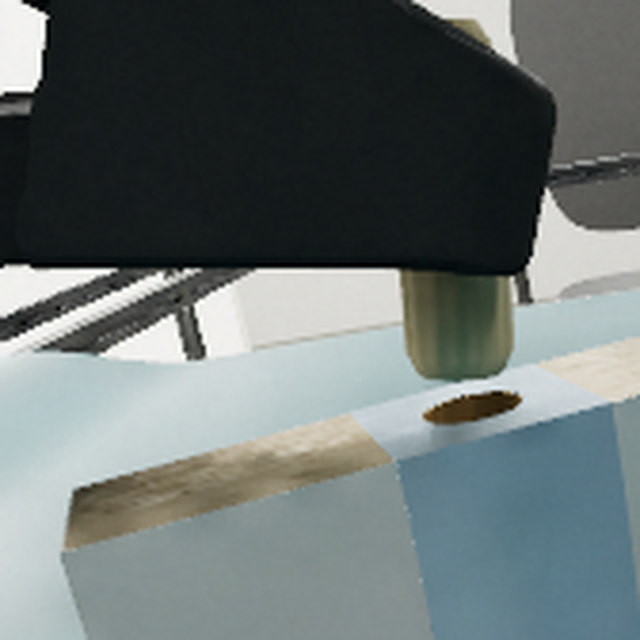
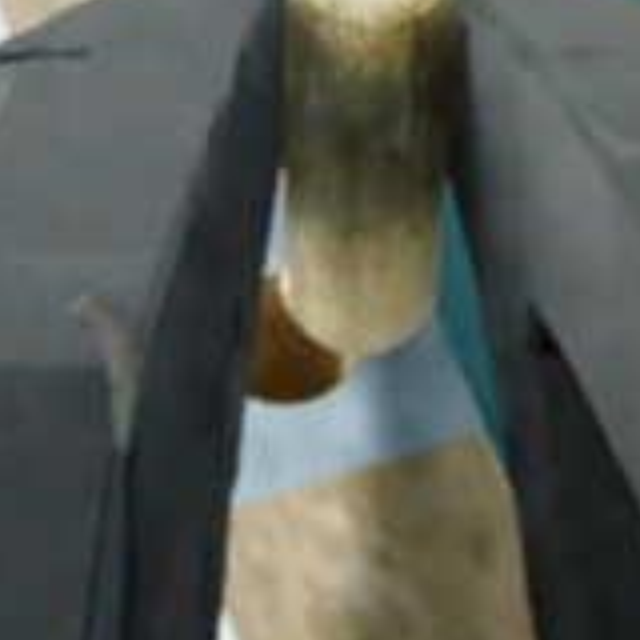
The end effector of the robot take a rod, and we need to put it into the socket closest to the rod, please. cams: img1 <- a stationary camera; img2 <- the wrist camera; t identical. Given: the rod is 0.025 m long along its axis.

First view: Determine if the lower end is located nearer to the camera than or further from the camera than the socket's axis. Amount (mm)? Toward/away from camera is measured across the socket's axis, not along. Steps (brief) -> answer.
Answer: The first view: lower end at [460, 371], socket at [472, 407]
The second view: lower end at [358, 305], socket at [283, 339]
Let g be the gap along the axis, d the offset away from the first view's camera, and s the offset to the right in the first view
s ≈ -0.4 mm
In the first view it looks 2.7 mm out along the axis: 0.97 g + 0.26 d = 2.7
In the second view it looks 3.8 mm across the axis (right is positive): -1.0 d - 0.08 s = 3.8
Solving: g = 3.8 mm, d = -3.8 mm
Answer: nearer, 3.8 mm
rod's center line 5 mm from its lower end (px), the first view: [457, 302]
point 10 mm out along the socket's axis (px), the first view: [447, 279]
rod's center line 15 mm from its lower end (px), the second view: [367, 115]
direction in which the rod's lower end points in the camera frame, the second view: [0.01, 0.62, 0.78]
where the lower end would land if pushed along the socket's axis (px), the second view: [356, 341]
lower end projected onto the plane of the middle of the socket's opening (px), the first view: [469, 421]
